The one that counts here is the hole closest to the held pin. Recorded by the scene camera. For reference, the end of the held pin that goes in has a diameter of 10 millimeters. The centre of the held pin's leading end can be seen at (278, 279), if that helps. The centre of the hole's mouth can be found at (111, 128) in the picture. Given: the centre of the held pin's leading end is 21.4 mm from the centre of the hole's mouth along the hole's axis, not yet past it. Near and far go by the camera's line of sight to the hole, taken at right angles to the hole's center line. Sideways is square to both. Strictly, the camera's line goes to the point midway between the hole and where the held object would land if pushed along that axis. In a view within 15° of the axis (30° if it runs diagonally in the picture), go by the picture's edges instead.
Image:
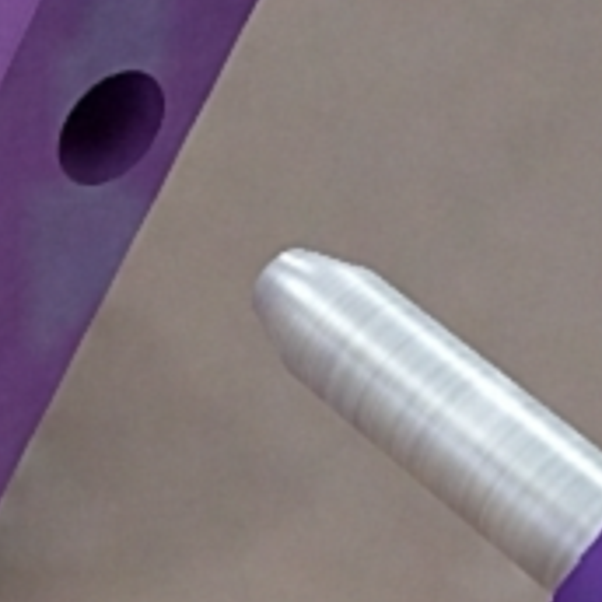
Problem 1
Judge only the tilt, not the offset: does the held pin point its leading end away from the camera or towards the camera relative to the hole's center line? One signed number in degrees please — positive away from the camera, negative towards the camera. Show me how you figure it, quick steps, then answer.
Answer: If it were straight, the held pin would be seen about 55° from end-on
It's seen about 59° from end-on
Its rear end leans 59 - 55 = 4° away from the camera, so its leading end points towards the camera
Answer: -4
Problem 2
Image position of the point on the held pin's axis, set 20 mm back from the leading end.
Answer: (463, 430)
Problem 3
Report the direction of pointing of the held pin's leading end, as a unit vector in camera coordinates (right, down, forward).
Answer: [-0.60, -0.50, 0.63]
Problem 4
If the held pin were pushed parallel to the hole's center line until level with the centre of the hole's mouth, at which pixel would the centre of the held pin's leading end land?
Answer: (116, 145)
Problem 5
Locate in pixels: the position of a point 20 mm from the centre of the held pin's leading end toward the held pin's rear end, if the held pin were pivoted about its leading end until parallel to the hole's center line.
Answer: (454, 426)
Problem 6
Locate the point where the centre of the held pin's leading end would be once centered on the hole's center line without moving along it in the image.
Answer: (274, 263)
